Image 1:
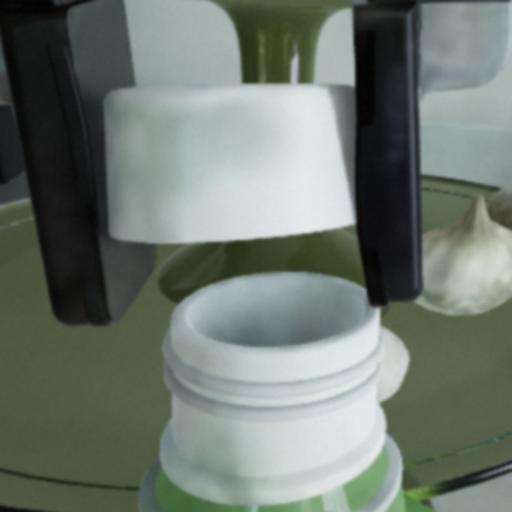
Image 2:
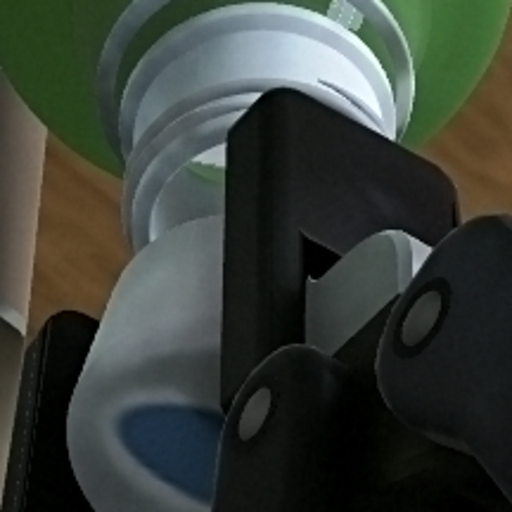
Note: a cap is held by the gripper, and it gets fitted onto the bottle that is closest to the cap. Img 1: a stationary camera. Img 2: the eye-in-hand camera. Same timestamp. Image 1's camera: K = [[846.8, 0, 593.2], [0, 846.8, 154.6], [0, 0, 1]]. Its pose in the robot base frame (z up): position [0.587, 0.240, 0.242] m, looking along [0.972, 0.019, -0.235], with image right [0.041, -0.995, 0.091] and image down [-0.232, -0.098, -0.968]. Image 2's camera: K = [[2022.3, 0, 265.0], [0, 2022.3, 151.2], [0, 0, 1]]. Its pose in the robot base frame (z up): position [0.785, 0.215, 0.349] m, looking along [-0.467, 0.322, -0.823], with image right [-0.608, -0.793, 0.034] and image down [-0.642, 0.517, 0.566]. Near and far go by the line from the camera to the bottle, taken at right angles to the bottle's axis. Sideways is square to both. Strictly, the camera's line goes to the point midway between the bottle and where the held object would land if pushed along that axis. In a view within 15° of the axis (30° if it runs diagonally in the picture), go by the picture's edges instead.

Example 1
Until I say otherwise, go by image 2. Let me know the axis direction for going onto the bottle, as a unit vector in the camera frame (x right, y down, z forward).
[-0.03, -0.57, 0.82]
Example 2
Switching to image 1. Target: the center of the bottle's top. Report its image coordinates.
[279, 306]
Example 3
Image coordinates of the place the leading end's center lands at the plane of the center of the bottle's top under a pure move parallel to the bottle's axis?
[247, 314]
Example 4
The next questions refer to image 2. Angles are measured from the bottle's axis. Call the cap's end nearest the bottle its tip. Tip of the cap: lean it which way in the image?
Left
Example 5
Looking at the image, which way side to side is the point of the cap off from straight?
Right
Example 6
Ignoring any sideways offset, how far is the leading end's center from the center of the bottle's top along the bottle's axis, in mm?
12 mm
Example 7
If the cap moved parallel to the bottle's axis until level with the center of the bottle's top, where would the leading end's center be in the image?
[259, 267]
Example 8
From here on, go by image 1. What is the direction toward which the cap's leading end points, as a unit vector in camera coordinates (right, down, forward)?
[0.03, 1.00, 0.06]
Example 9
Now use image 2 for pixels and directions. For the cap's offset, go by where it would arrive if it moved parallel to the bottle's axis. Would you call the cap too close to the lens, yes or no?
No
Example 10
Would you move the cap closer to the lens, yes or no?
Yes
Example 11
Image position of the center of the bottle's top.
[265, 233]
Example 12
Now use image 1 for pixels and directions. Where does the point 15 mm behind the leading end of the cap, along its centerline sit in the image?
[240, 104]
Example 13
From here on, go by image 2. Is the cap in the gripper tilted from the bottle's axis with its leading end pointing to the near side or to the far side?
far side
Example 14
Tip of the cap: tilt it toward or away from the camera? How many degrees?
Toward, 4°
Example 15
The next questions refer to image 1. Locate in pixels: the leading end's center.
[246, 224]
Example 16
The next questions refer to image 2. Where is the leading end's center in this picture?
[264, 348]
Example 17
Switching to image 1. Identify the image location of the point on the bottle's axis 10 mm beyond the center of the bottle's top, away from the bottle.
[279, 235]
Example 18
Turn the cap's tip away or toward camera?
away
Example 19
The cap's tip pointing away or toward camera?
toward
